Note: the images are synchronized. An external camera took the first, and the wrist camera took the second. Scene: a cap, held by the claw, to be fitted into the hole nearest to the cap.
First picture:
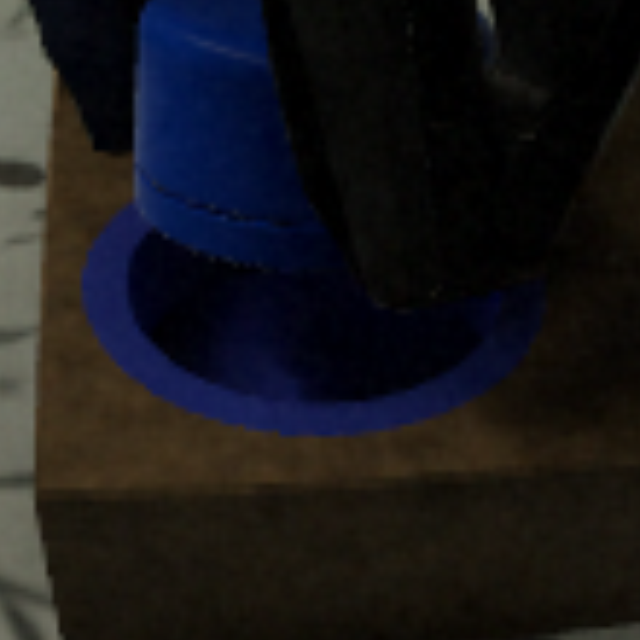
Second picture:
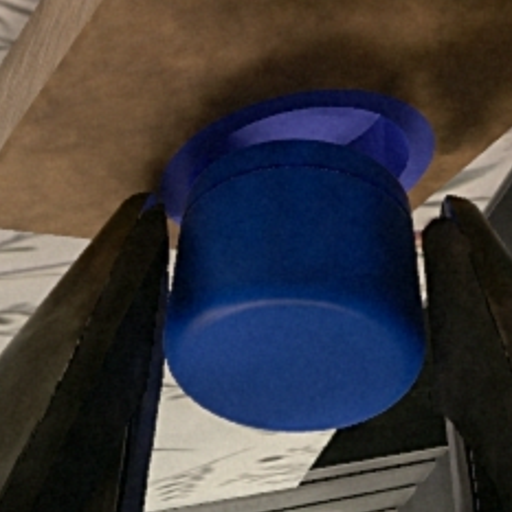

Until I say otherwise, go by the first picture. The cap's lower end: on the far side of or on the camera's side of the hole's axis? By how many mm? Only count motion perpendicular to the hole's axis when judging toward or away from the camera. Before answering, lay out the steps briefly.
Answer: The first picture: leading end at (315, 204), hole at (313, 281)
The second picture: leading end at (297, 217), hole at (301, 174)
Let g be the gap along the axis, d the offset away from the first picture's camera, and s the offset to the right in the first picture
s ≈ 0.3 mm
In the first picture it looks 6.5 mm out along the axis: 0.79 g + 0.61 d = 6.5
In the second picture it looks 4.9 mm out along the axis: 0.89 g - 0.32 d - 0.34 s = 4.9
Solving: g = 6.4 mm, d = 2.3 mm
Answer: 2.3 mm to the far side
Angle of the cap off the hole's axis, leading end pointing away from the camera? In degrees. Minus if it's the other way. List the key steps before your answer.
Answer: If it were straight, the cap would be seen about 55° from end-on
It's seen about 69° from end-on
Its tail end leans 69 - 55 = 14° away from the camera, so its leading end points towards the camera
Answer: -14
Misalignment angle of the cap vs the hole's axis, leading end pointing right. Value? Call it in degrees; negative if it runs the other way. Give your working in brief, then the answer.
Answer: Leading end at (315, 204)
10 mm back along its center line: (316, 92)
If it were straight, that would be at (313, 104)
The difference has a component of 2.9 px right
At about 12.13 px/mm, that's 2.9 / 12.13 = 0.2 mm
Its tail end leans asin(0.2 / 10) = 1° that way, so its leading end points left
Answer: -1
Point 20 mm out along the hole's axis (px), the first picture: (309, 81)
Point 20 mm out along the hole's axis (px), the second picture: (329, 340)
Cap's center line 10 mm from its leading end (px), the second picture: (295, 297)
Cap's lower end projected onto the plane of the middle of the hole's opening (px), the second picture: (290, 170)
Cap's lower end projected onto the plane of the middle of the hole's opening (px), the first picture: (316, 265)
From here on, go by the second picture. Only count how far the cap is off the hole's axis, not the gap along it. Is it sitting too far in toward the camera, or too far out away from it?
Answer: Too far in toward the camera
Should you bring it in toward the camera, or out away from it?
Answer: Out away from it
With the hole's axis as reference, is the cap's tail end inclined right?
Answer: No
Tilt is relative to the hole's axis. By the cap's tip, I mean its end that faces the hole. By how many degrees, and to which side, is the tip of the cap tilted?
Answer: 10° to the right
